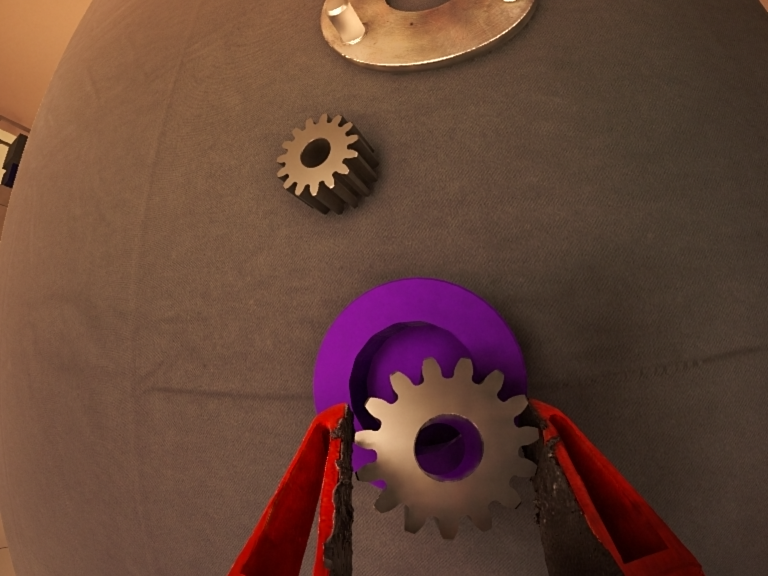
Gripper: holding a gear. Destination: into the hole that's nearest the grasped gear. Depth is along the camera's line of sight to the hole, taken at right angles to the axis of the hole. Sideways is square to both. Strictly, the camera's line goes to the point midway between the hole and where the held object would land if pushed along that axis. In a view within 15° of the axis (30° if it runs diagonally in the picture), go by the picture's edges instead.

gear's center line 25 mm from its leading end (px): (448, 447)
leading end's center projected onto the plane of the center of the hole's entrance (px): (446, 441)
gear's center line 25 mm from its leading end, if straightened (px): (414, 472)
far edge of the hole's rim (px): (356, 419)
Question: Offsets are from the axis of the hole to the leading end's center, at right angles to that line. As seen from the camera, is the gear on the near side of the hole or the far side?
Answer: near
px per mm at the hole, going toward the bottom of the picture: 3.2
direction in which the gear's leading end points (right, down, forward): [0.05, 0.40, 0.91]
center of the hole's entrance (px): (411, 388)
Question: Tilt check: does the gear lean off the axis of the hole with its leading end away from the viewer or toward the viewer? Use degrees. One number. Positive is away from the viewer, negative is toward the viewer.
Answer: +21
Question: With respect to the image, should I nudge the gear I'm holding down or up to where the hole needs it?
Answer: up
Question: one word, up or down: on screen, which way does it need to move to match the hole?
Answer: up
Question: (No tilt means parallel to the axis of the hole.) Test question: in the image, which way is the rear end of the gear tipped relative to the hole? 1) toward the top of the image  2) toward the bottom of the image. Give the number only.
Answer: 1
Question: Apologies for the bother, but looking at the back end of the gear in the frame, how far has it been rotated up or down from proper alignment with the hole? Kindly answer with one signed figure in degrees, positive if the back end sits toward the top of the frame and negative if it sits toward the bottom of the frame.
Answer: +3°
